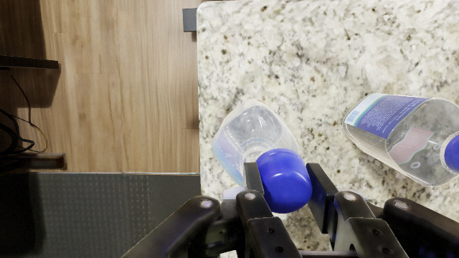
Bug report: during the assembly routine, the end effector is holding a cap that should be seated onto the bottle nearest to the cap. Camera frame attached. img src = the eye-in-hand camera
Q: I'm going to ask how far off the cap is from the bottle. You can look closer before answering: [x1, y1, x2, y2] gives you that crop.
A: [220, 110, 340, 230]
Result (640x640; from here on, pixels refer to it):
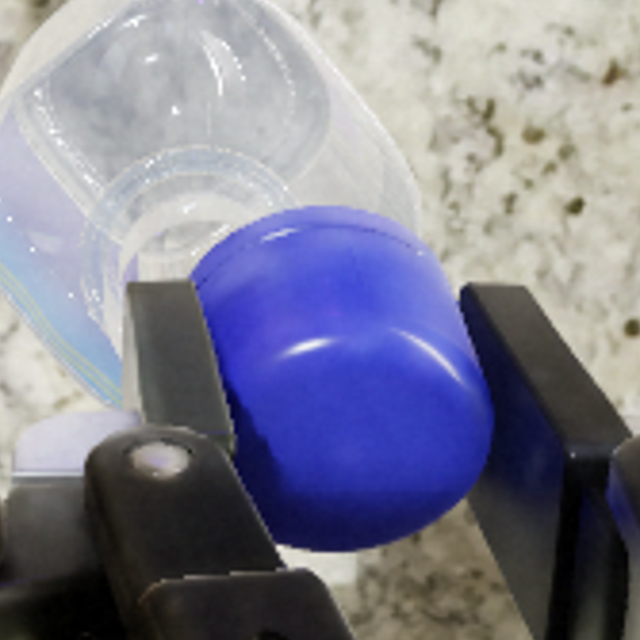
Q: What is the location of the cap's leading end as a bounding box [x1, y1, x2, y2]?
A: [173, 203, 451, 426]
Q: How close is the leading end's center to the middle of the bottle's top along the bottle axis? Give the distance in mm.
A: 22.0 mm
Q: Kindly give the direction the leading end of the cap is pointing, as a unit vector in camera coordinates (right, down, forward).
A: [-0.01, -0.48, 0.87]
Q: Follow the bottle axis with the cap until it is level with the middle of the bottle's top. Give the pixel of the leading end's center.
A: (291, 267)
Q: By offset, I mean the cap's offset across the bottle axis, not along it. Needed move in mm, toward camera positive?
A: -1.8 mm
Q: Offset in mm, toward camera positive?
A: 1.8 mm
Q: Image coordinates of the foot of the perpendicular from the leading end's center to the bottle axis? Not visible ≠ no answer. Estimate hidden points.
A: (213, 361)
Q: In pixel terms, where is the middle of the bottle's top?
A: (204, 304)
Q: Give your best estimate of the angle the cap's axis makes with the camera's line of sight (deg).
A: 38
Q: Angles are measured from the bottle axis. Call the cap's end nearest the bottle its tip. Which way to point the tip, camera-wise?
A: Away from the camera.
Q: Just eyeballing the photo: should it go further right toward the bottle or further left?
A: It should go further left.
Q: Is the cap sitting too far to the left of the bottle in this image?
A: No
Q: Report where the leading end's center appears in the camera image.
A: (312, 319)
